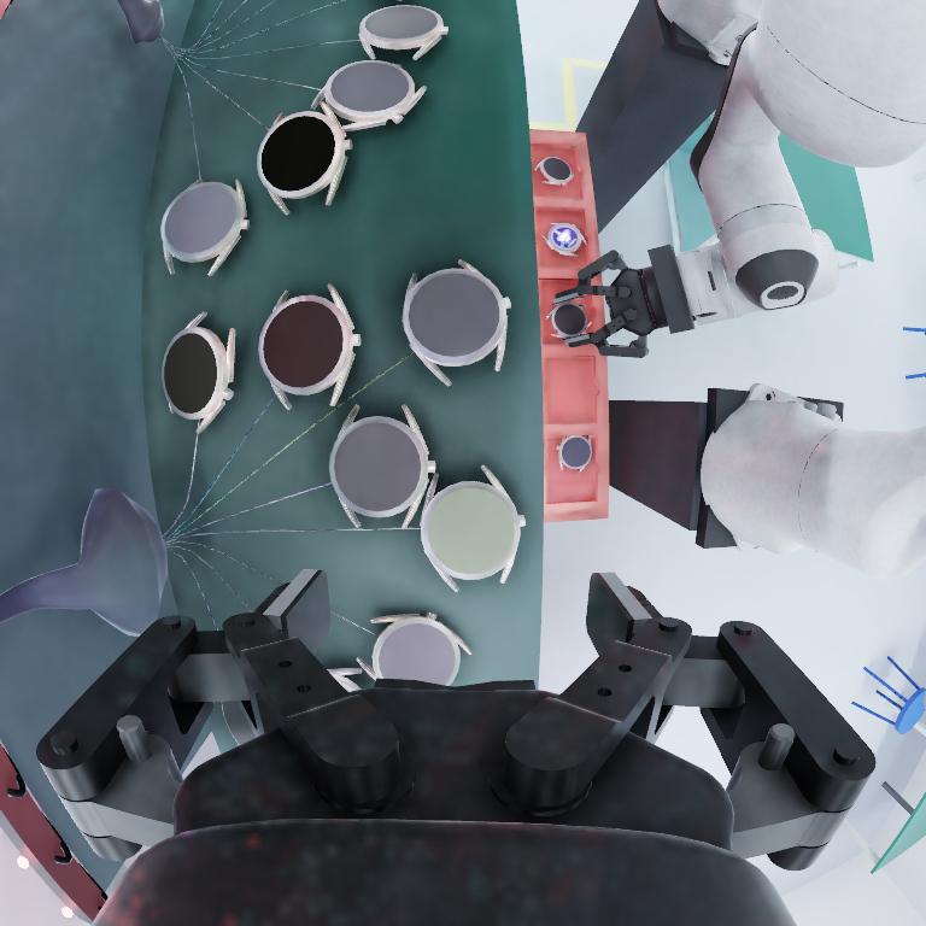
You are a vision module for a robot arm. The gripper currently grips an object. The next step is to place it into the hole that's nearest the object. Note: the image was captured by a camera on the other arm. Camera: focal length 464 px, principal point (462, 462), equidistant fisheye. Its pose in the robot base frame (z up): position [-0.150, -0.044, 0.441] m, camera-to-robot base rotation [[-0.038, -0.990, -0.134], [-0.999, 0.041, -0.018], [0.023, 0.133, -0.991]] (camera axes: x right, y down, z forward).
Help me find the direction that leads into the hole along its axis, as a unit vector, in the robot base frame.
[0.00, 0.00, -1.00]

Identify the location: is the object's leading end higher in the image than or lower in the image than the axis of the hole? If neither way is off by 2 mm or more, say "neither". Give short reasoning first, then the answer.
Leading end at (568, 320), hole at (567, 310)
Gap along the axis ≈ 10.5 mm
Pushed straight in, it lands at (566, 322)
Its miss has a component of 11.3 px toward the bottom of the picture
Scale that way ≈ 0.73 px/mm
Offset = 11.3 / 0.73 = 15.5 mm
So: lower

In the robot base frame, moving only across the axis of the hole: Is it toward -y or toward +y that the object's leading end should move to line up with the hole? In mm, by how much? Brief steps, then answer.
Move to the right ≈ 1.3 mm, along [-0.04, -1.00, 0.00]
Move toward the bottom of the picture ≈ -15.5 mm, along [-1.00, 0.04, 0.00]
y: 1.3 × -1.0 + -15.5 × 0.04 = -1.9 mm
So: -y, 1.9 mm

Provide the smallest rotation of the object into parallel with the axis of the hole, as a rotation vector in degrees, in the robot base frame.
[3, -2, 0]

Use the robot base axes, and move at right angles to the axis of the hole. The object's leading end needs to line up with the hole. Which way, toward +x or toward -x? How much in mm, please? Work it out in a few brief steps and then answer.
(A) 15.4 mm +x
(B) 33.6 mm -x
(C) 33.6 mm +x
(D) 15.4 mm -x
Move to the right ≈ 1.3 mm, along [-0.04, -1.00, 0.00]
Move toward the bottom of the picture ≈ -15.5 mm, along [-1.00, 0.04, 0.00]
x: 1.3 × -0.04 + -15.5 × -1.0 = 15.4 mm
So: A

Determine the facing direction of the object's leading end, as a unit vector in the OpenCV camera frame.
[0.03, -0.10, 0.99]

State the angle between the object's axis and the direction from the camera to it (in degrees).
16 deg

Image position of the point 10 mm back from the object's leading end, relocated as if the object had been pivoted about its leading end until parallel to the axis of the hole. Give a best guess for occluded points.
(570, 319)

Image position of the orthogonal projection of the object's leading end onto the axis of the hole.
(569, 309)
